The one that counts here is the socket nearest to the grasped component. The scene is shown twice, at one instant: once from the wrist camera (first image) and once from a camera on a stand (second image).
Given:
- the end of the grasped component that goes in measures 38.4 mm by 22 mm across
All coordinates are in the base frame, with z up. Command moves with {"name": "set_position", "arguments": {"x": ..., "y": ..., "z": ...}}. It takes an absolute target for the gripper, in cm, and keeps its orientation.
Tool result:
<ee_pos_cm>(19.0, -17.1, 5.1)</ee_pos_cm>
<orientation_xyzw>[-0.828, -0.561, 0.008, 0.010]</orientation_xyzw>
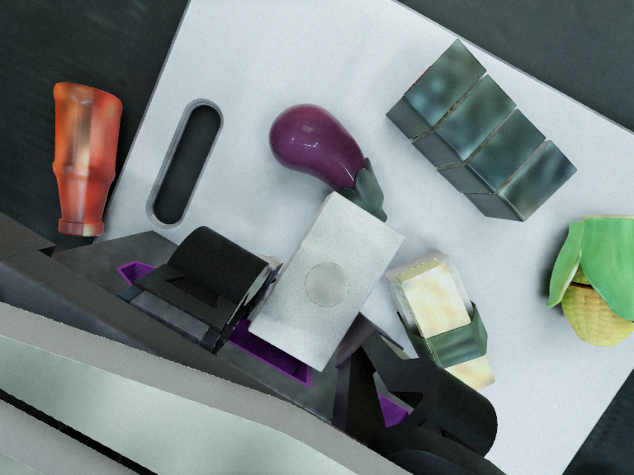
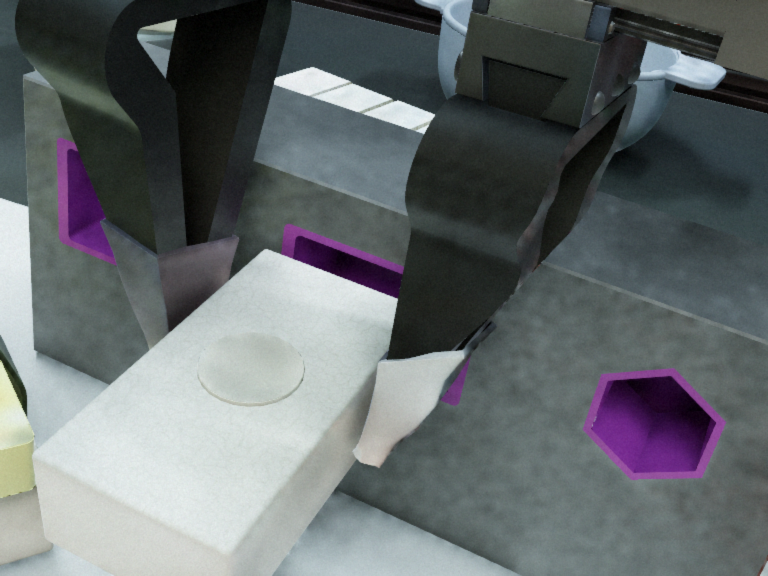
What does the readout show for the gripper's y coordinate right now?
-17.1
